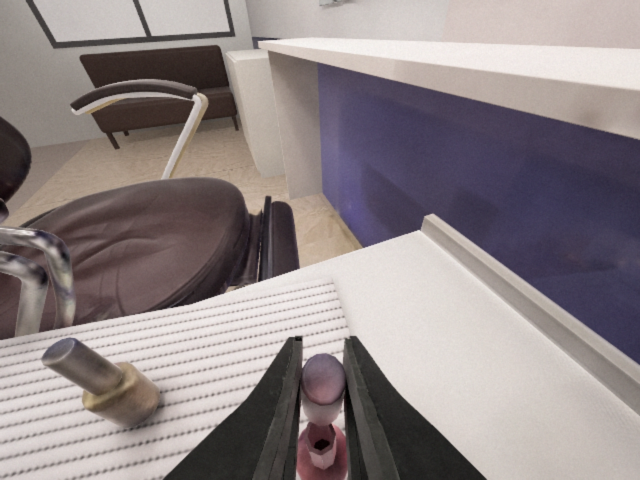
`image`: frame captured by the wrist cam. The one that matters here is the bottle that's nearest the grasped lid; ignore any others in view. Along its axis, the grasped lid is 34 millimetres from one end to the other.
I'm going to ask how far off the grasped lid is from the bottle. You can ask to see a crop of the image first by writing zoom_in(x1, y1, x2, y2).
zoom_in(250, 320, 410, 480)
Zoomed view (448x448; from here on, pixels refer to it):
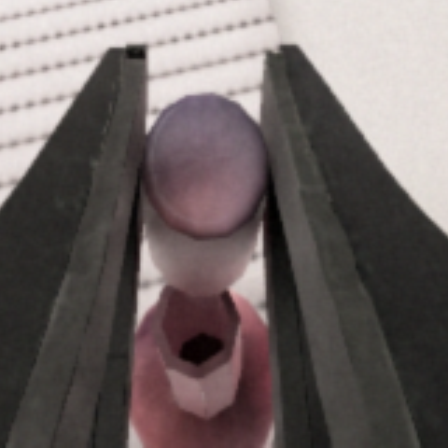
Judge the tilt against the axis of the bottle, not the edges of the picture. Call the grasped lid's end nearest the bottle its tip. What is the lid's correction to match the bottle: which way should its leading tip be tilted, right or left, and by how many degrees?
Right, 3 degrees
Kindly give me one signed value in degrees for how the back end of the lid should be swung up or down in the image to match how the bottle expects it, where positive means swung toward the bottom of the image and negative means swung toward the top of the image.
-6°
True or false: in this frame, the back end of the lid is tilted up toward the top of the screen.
False
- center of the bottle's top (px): (195, 321)
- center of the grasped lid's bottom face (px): (201, 227)
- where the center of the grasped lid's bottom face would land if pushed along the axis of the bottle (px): (202, 239)
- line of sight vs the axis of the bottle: 12°
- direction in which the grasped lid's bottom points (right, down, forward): [-0.01, 0.69, 0.73]
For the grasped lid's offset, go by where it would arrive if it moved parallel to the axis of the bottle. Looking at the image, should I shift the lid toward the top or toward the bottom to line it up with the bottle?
Shift it toward the bottom of the image.
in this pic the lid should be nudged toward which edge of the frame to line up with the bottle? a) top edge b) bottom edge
b
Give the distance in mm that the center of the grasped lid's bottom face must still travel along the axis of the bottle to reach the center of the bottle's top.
Hard to tell from nearly end-on: about 0 to 10 mm. A look from the side would help.
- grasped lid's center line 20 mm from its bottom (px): (203, 191)
